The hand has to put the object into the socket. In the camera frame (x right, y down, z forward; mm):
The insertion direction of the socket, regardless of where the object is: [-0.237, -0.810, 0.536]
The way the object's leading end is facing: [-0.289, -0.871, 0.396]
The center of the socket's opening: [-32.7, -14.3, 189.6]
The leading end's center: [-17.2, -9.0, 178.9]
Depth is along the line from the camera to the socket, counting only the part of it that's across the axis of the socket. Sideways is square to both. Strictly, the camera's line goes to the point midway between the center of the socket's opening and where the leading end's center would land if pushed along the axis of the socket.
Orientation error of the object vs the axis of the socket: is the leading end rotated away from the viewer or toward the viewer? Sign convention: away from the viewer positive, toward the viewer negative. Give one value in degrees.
-9

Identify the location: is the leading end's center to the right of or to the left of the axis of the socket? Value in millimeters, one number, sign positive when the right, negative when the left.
+12.7

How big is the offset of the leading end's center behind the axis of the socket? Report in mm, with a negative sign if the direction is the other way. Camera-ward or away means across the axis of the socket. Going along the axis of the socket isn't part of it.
-5.9

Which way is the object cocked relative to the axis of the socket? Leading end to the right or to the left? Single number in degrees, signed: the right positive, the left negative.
-3
